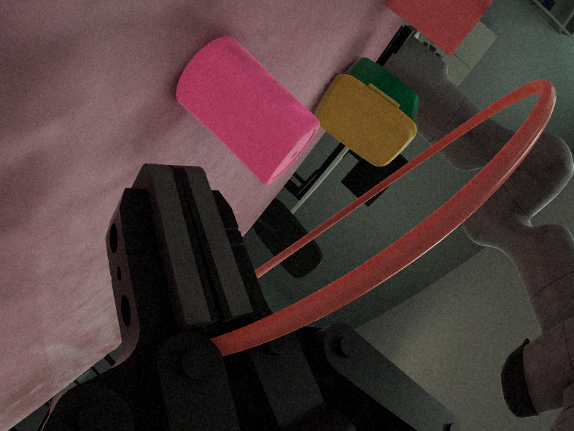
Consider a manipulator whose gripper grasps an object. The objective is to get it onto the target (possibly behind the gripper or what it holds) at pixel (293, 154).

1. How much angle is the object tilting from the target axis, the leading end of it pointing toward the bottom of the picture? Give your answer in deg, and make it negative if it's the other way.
-13

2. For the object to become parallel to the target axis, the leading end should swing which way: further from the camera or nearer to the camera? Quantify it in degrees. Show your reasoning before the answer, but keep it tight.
If it were straight, the object would be seen about 97° from end-on
It's seen about 95° from end-on
Its rear end leans 97 - 95 = 2° nearer to the camera, so its leading end points further from the camera
Answer: 2° nearer
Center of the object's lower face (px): [358, 213]
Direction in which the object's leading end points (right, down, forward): [-0.53, -0.82, 0.22]
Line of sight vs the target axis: 83°
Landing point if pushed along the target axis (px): [294, 155]
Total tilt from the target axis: 13°
